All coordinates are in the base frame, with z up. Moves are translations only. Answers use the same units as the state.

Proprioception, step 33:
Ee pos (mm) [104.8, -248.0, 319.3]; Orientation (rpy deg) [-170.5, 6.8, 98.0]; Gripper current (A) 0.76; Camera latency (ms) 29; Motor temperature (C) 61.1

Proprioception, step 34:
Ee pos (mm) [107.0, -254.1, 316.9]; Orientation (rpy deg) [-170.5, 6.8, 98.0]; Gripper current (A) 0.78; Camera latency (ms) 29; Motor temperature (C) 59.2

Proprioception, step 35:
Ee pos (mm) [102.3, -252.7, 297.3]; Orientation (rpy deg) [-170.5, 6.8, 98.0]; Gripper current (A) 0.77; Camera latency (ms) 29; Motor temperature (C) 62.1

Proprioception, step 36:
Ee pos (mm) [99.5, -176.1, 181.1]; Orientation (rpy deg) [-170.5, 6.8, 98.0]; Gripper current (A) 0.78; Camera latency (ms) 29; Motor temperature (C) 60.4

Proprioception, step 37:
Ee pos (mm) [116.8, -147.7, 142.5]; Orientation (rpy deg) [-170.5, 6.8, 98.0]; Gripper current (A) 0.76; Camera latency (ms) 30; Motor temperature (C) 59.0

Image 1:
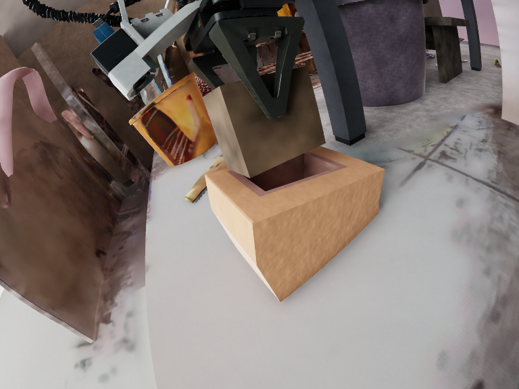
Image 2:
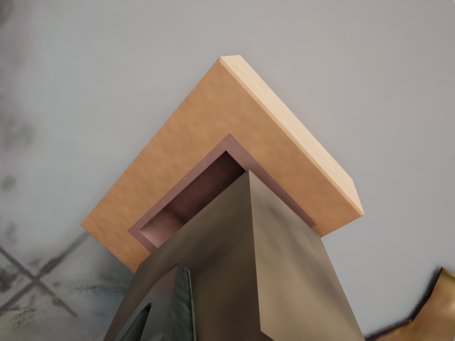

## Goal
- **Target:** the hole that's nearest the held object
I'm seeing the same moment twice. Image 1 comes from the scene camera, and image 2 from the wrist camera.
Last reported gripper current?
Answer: 0.76 A

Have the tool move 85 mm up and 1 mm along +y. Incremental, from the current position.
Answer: [0.0, 1.0, 85.0]

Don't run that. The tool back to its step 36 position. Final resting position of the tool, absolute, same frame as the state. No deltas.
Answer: [99.5, -176.1, 181.1]
